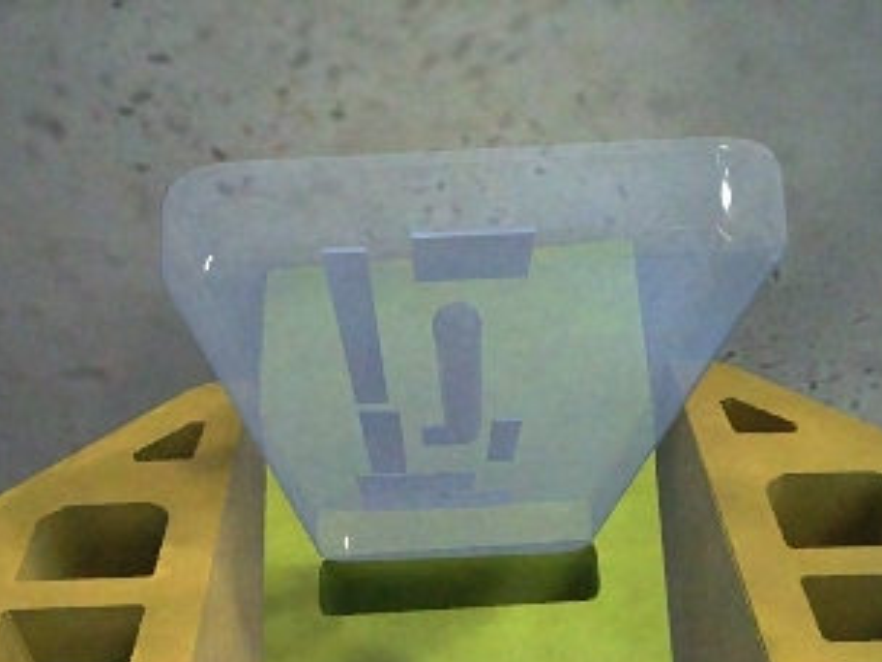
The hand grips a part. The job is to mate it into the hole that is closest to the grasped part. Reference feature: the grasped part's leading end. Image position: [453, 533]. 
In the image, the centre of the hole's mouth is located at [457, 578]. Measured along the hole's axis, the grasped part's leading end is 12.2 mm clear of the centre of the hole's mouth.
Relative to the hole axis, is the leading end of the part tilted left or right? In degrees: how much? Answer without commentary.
1° left
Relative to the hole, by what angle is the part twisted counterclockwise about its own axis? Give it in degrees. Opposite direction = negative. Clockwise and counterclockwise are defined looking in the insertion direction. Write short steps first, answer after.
Across its leading end, its midline runs from [330, 538] to [577, 528]
Matched to the hole, that would run from [330, 538] to [577, 528]
So it's rolled about 0°
Final answer: 0
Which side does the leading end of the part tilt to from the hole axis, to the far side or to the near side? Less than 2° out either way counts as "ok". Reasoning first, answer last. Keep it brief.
If it were straight, the part would be seen about 34° from end-on
It's seen about 9° from end-on
Its back end leans 34 - 9 = 25° to the near side, so its leading end points to the far side
Final answer: far side
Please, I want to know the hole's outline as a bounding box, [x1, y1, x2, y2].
[318, 538, 601, 617]
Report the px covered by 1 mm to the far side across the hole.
5.9
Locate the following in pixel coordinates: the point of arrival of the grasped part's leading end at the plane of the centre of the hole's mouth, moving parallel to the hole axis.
[460, 579]
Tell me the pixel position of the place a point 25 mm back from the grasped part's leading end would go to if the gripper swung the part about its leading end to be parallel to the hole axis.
[437, 422]
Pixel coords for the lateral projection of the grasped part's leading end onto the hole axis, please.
[450, 531]
